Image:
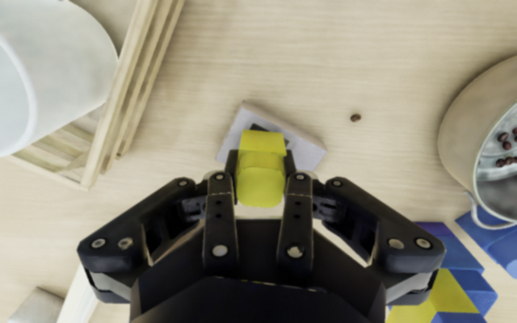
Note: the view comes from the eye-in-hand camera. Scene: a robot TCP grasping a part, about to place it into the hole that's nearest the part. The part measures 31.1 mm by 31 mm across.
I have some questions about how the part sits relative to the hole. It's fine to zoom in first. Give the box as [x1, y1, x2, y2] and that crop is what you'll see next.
[190, 90, 320, 220]
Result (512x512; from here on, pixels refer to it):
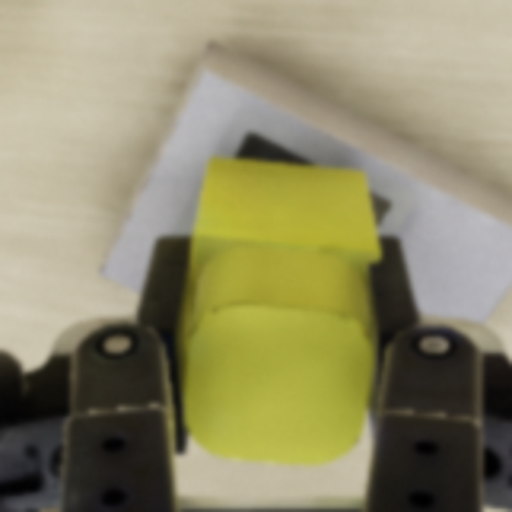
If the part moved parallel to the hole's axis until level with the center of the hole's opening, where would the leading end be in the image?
(279, 233)
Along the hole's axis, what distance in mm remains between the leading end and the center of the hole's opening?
1.5 mm
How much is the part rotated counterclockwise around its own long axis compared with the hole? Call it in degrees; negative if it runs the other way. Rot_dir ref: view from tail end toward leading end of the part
22
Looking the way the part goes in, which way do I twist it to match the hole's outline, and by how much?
Clockwise, 22°
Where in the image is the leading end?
(279, 236)
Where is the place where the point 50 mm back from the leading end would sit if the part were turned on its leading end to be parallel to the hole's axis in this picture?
(278, 369)
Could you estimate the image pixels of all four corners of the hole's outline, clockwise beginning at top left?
(248, 130), (393, 203), (314, 326), (176, 262)
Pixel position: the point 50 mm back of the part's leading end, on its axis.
(278, 362)
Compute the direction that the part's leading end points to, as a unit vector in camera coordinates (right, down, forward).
[0.01, -0.44, 0.90]
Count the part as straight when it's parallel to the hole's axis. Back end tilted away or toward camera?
toward
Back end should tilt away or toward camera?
away
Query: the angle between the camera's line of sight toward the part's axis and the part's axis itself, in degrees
24°
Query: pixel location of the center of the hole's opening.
(283, 233)
